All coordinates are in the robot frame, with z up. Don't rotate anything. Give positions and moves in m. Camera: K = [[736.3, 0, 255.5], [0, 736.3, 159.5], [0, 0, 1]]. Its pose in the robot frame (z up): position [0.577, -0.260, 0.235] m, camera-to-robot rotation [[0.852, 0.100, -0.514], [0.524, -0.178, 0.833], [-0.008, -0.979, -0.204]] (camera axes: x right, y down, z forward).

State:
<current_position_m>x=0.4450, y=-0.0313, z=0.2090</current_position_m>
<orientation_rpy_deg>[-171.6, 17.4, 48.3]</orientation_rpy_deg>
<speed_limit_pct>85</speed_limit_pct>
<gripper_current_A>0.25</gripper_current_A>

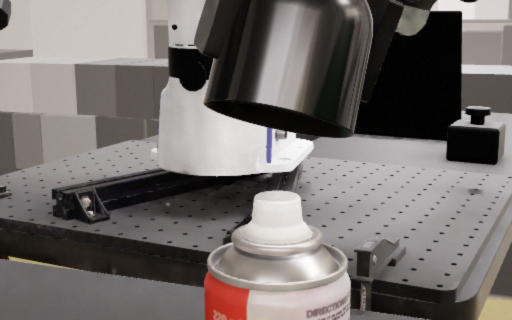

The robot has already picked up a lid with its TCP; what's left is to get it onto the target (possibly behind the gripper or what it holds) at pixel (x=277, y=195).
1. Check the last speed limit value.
85%
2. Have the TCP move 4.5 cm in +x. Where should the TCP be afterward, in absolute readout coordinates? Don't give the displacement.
x=0.4900, y=-0.0313, z=0.2090
